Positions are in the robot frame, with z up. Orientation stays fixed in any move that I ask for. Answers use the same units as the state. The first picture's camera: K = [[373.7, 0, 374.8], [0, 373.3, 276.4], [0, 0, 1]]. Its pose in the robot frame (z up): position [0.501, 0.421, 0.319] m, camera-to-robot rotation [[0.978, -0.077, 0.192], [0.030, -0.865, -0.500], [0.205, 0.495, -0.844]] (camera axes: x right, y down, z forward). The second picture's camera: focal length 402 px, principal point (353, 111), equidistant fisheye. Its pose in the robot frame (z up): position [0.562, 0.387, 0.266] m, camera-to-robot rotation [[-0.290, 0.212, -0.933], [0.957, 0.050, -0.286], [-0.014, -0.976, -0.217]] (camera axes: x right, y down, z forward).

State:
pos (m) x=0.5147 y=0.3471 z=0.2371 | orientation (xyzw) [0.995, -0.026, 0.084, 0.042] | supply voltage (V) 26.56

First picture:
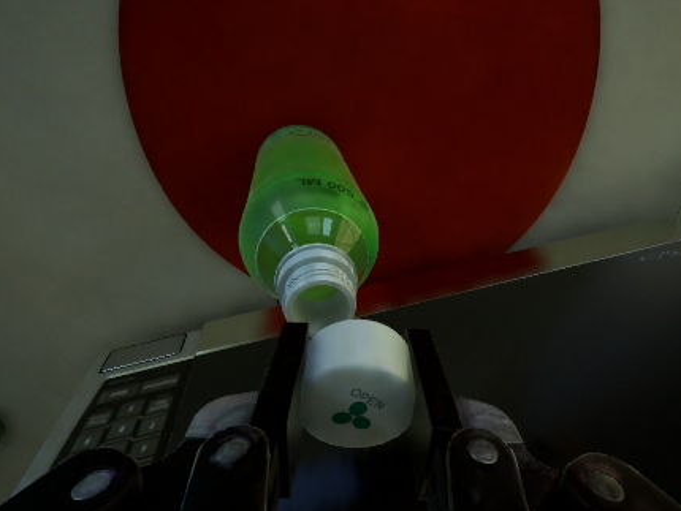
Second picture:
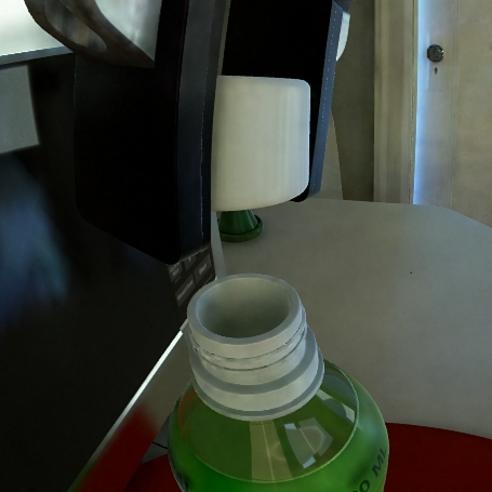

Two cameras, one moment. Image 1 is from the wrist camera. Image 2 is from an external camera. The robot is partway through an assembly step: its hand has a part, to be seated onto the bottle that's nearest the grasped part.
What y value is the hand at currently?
0.3471
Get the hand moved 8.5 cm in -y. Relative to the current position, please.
x=0.0000 y=-0.0850 z=0.0000
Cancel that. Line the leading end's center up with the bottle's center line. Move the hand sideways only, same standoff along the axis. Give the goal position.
x=0.5071 y=0.3428 z=0.2371
